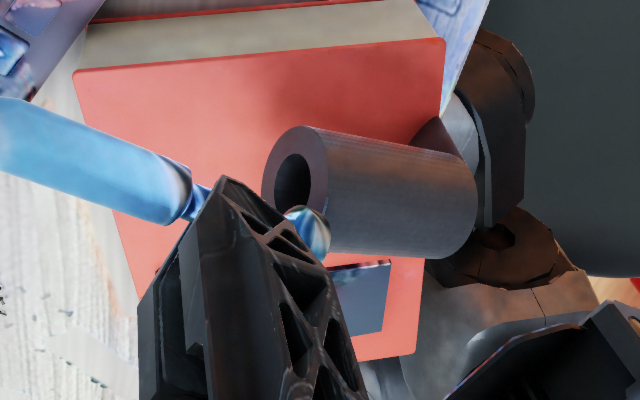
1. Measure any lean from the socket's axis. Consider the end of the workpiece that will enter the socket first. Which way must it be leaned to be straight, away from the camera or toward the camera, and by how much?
Toward the camera, 2°

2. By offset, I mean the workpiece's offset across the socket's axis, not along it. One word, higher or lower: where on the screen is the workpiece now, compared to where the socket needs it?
lower

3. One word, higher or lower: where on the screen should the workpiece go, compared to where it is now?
higher

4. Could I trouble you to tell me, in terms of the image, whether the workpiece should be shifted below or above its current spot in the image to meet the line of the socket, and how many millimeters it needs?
Above, 14.8 mm

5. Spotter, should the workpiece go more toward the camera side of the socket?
No

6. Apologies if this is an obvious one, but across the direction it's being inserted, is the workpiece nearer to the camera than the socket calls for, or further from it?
nearer

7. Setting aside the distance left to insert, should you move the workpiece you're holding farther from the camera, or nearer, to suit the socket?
Farther

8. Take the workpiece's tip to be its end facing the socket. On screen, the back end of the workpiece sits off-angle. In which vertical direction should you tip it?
Down

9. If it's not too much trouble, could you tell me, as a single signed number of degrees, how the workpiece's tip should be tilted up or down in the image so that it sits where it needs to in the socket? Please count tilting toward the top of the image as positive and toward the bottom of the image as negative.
+14°

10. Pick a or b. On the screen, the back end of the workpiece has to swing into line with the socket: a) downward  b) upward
a
